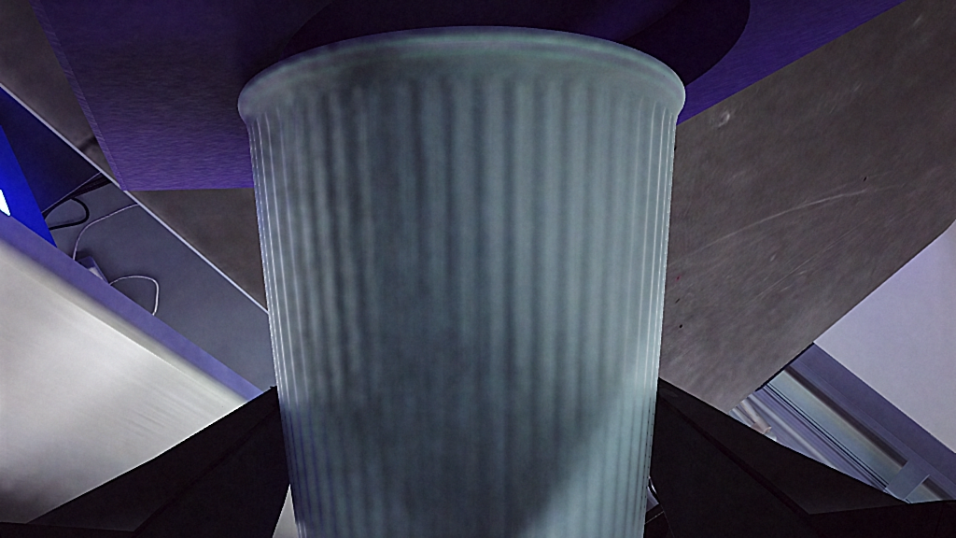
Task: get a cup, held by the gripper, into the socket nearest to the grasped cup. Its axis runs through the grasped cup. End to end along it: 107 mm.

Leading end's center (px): (460,112)
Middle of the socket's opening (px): (507,77)
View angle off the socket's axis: 68°
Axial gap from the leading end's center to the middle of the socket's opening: 6.1 mm
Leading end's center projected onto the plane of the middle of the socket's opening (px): (456,82)
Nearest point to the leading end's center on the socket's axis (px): (511,106)
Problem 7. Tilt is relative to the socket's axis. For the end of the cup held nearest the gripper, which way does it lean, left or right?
left
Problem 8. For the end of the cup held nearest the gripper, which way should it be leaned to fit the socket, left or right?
right
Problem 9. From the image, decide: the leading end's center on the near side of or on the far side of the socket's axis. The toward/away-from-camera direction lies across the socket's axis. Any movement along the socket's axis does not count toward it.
Near side
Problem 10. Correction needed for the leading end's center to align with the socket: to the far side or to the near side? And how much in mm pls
1.0 mm to the far side
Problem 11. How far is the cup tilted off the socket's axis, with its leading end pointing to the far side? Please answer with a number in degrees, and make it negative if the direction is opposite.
-3
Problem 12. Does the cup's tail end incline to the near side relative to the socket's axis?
No
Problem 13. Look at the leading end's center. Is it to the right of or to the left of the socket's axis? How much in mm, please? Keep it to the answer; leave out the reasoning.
10.0 mm left
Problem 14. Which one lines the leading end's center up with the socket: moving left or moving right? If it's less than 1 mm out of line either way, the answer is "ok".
Right
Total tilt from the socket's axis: 7°
